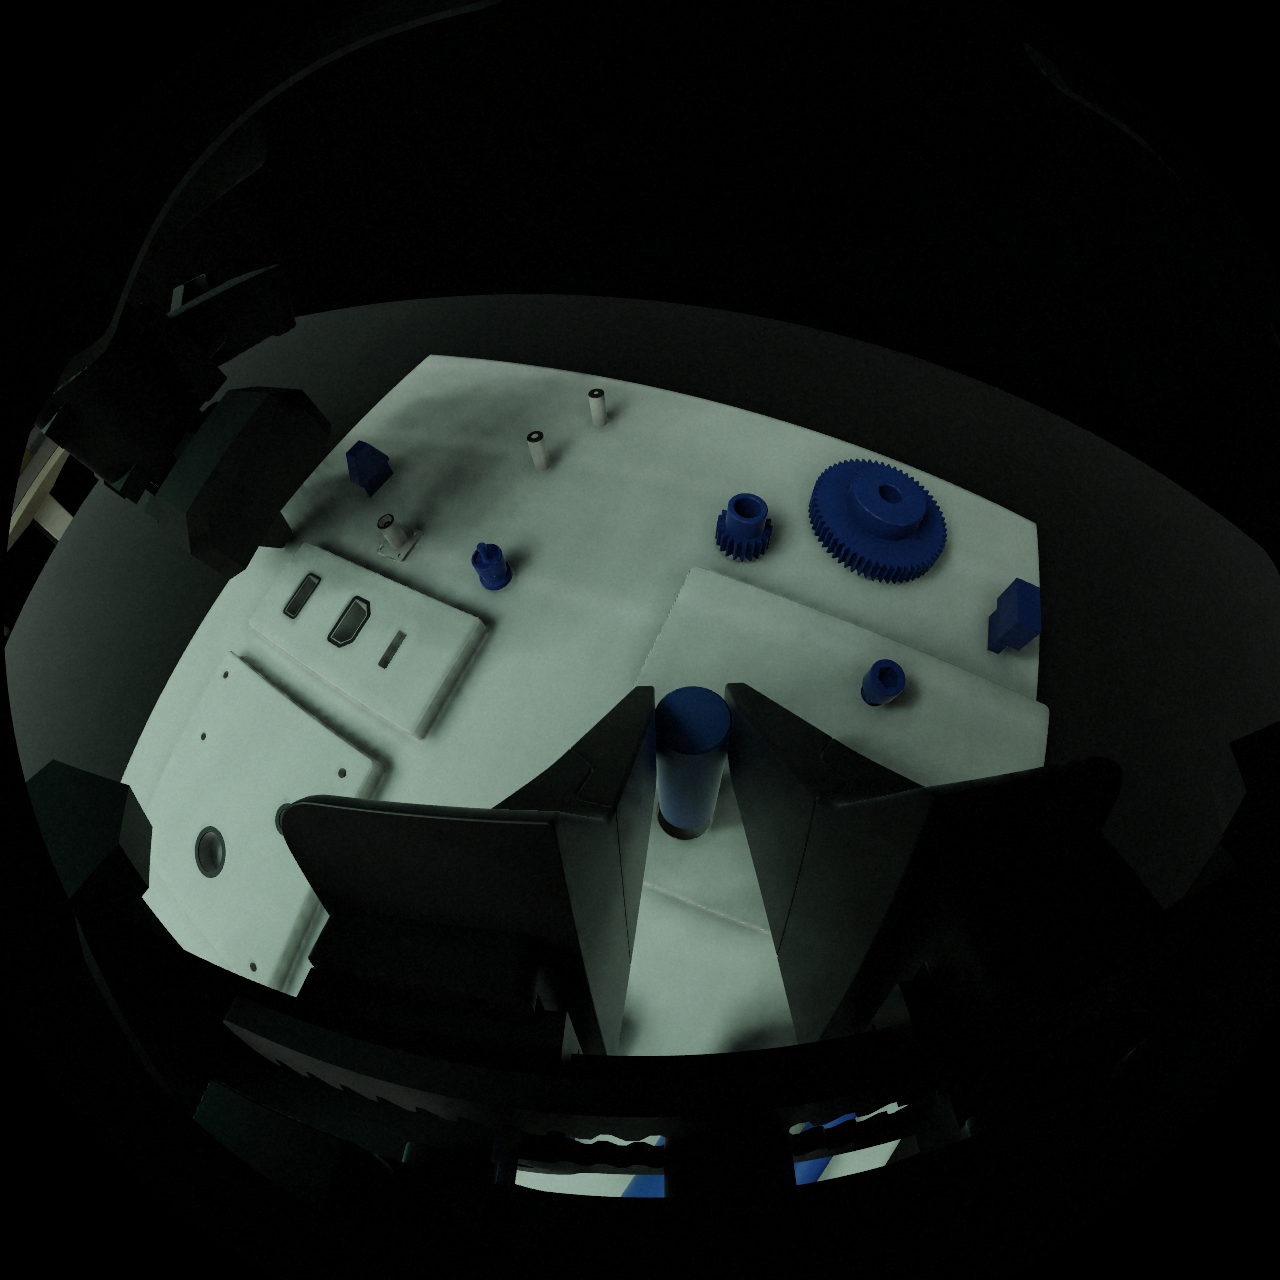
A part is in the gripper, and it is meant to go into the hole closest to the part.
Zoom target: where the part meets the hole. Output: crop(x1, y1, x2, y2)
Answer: crop(590, 700, 770, 880)
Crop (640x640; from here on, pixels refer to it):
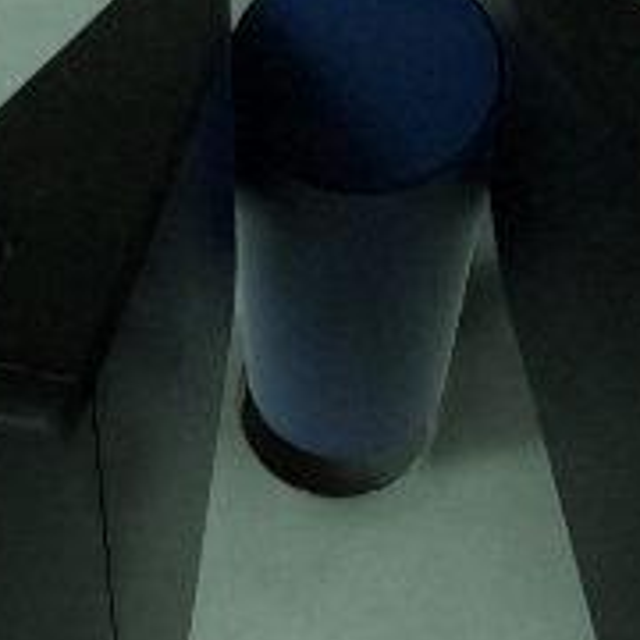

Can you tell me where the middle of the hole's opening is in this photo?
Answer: (340, 396)

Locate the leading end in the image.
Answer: (346, 367)

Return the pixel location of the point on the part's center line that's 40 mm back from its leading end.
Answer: (361, 138)

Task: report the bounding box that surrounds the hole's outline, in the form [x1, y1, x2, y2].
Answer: [238, 299, 441, 496]

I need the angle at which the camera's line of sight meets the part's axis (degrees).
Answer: 20°

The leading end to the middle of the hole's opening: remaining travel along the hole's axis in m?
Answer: Hard to tell when looking along the axis: roughly 0.001 to 0.017 m. A look from the side would help.

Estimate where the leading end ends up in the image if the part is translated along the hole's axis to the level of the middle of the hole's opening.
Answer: (343, 379)

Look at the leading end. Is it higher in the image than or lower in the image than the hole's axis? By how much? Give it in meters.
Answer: Higher, 0.001 m

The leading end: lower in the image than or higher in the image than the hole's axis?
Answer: Higher

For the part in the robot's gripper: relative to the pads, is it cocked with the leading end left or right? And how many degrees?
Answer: Right, 1°

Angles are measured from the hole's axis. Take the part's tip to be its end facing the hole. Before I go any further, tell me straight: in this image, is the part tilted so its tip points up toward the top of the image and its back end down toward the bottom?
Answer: No
